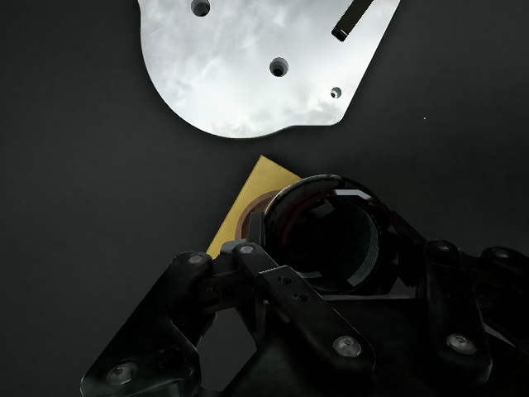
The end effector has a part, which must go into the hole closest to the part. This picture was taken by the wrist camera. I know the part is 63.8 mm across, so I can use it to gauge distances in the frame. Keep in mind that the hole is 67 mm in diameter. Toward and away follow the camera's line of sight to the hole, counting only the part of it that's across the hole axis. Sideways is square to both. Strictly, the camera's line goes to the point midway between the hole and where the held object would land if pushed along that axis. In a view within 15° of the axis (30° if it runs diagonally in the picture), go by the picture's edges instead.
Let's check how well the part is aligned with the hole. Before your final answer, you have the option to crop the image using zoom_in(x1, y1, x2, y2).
zoom_in(140, 130, 400, 390)
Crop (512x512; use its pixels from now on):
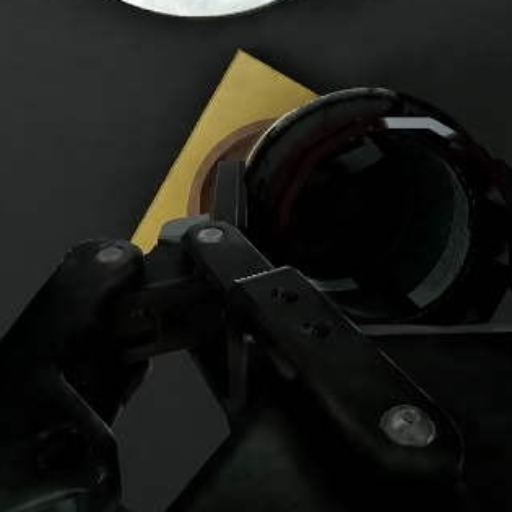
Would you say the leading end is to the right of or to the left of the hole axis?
right
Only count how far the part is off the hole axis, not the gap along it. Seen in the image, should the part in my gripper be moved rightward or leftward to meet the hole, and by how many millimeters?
Leftward, 16.8 mm
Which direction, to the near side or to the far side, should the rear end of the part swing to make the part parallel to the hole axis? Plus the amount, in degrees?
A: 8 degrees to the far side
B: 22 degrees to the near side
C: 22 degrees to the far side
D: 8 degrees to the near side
A
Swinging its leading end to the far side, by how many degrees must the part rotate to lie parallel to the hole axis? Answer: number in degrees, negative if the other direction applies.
-8
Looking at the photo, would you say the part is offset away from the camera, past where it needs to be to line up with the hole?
No
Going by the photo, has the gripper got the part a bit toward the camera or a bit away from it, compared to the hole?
A bit toward the camera, 3.6 mm.
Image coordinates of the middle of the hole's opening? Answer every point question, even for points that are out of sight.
(283, 212)
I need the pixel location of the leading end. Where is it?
(321, 190)
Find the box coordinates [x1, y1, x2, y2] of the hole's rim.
[197, 127, 369, 294]
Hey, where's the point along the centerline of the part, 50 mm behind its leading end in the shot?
(344, 204)
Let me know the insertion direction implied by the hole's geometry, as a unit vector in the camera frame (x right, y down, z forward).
[-0.02, -0.14, 0.99]
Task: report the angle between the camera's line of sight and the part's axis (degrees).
9 degrees
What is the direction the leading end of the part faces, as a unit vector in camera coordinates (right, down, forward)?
[-0.01, 0.01, 1.00]
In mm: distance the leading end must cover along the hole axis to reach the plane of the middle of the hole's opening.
4.7 mm
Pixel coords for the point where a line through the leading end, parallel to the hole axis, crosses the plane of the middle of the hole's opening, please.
(319, 187)
